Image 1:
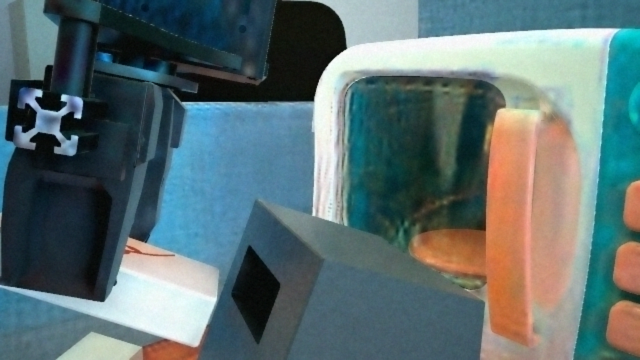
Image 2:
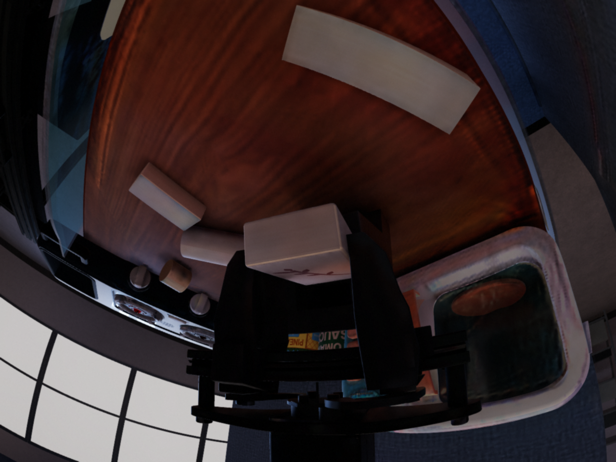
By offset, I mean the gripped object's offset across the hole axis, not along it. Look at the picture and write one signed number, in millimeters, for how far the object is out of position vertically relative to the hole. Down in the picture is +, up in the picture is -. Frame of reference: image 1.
+6 mm
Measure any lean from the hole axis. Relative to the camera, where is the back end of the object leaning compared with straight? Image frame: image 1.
Away from the camera
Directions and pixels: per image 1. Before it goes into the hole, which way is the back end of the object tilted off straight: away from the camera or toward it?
The back end is tilted 11.9° away from the camera.
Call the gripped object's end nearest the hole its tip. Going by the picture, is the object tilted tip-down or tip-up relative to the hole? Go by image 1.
tip-down
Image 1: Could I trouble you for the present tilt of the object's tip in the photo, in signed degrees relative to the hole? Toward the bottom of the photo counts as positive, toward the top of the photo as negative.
+6.2°
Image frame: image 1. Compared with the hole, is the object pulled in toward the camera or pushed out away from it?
Pushed out
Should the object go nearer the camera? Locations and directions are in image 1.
Yes
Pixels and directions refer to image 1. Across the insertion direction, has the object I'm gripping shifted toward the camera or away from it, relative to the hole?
It has shifted away from the camera.
